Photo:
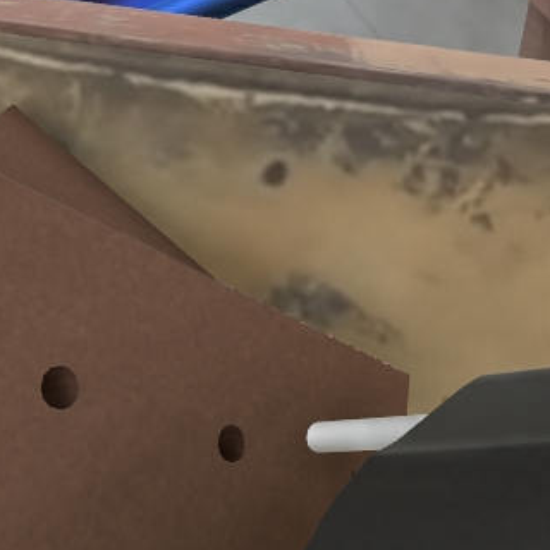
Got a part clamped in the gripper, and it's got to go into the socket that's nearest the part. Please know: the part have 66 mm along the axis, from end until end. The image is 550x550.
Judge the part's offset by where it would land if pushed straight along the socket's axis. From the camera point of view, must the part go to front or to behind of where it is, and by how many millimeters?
To front, 3 mm
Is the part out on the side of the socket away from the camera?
Yes
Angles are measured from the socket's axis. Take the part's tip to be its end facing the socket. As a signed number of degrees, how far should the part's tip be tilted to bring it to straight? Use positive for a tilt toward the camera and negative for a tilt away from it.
+2°
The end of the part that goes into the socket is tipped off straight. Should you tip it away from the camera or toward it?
toward
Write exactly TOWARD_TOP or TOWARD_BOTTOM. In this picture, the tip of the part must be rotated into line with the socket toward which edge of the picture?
TOWARD_BOTTOM
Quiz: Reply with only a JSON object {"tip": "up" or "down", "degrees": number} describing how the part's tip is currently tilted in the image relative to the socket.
{"tip": "up", "degrees": 2}
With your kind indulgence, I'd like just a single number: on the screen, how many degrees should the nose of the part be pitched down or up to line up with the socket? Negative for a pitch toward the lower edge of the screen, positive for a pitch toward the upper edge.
-2°
